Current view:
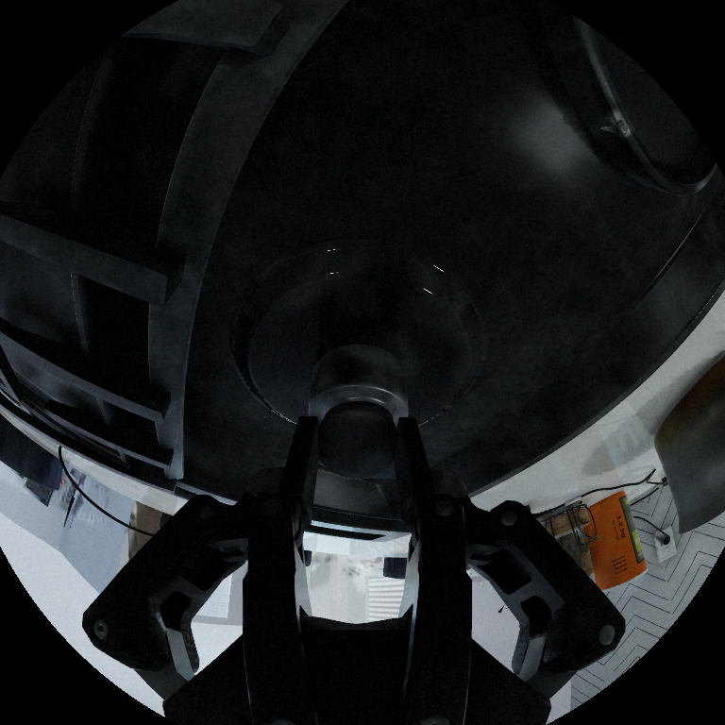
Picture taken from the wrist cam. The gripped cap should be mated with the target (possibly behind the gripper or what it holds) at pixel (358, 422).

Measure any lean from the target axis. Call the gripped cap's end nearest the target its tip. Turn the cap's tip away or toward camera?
toward
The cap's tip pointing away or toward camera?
away
